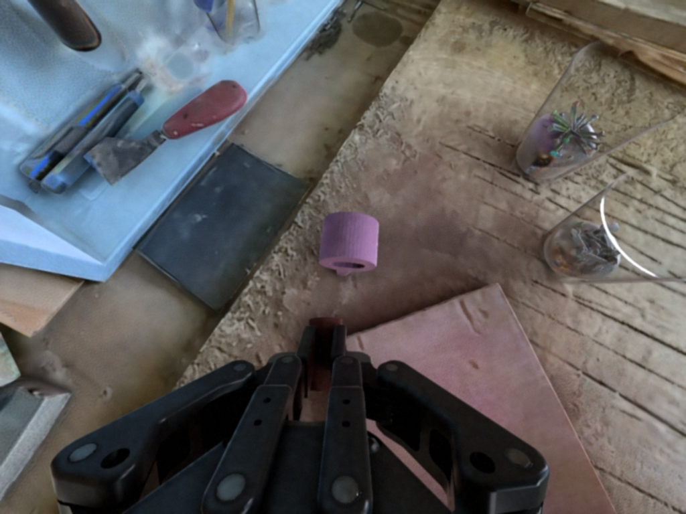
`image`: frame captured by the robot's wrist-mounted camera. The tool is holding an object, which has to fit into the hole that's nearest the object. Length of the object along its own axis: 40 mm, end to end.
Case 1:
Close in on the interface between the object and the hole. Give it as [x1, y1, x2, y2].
[150, 190, 390, 430]
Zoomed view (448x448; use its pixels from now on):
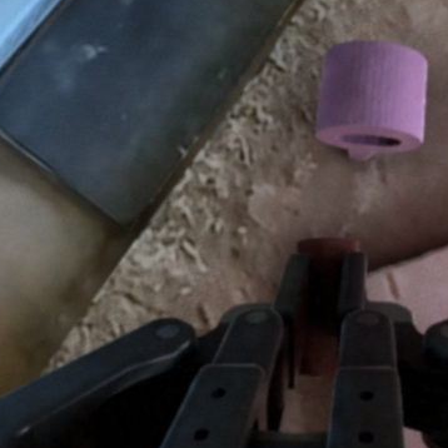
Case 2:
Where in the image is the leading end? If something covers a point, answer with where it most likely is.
(327, 239)
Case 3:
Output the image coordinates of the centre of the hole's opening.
(368, 140)
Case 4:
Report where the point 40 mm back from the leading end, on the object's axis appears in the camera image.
(324, 375)
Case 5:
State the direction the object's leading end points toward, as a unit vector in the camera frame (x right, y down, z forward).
[0.00, -0.95, 0.32]
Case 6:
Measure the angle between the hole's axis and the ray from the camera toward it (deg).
76°
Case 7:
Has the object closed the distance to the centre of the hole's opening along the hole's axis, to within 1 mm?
no
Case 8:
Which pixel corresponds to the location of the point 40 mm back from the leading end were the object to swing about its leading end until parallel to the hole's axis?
(314, 373)
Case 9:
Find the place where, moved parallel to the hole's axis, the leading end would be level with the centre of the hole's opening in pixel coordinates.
(338, 132)
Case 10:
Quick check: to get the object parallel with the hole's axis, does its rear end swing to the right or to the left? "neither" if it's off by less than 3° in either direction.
left
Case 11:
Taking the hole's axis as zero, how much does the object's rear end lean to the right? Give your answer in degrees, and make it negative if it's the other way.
5
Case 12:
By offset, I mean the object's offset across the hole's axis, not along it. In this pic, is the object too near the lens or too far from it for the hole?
Too near
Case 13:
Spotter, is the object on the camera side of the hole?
Yes
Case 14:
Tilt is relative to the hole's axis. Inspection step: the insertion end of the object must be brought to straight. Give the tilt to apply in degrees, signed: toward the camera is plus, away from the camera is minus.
3°
